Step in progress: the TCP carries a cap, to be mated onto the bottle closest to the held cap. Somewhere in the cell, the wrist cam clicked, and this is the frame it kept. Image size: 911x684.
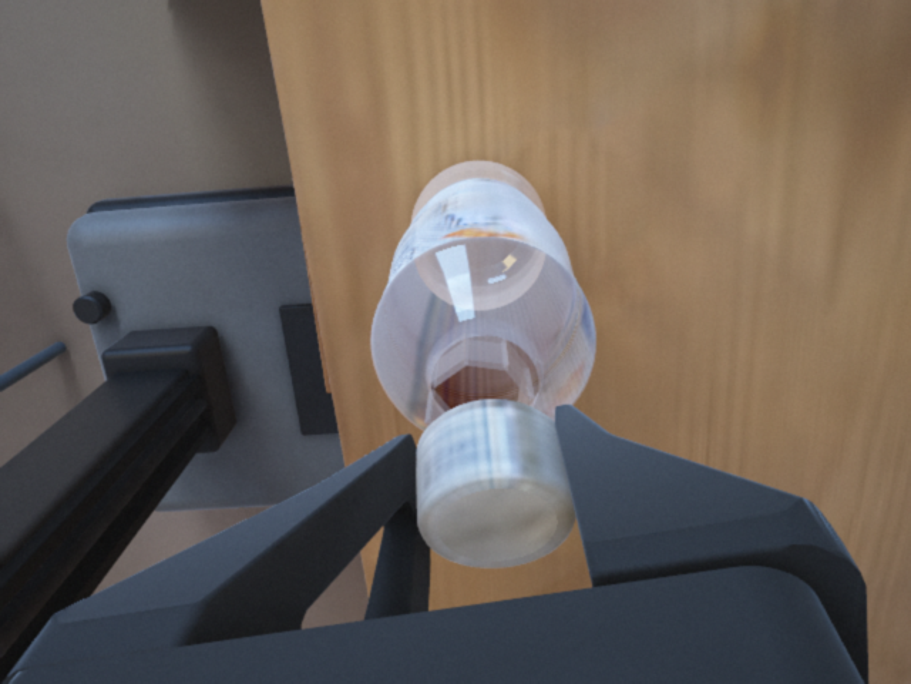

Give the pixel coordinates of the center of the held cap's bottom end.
(490, 445)
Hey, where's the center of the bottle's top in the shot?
(479, 410)
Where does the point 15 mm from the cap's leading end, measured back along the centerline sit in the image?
(495, 507)
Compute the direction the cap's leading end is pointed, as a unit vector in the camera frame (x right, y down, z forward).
[-0.03, -0.63, 0.77]
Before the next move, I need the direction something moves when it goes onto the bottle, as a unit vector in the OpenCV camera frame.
[0.02, -0.36, 0.93]
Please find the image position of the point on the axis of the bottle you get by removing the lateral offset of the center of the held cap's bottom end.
(479, 434)
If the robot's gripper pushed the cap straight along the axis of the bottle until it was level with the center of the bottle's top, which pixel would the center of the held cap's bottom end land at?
(488, 421)
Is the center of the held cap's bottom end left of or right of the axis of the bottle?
Right
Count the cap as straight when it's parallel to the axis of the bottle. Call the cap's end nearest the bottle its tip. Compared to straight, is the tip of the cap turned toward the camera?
Yes
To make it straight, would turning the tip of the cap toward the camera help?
No
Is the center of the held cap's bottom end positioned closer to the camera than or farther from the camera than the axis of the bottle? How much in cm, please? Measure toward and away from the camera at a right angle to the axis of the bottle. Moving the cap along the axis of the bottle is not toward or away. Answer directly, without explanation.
Farther, 0.3 cm
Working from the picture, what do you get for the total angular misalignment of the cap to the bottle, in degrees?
18.4°
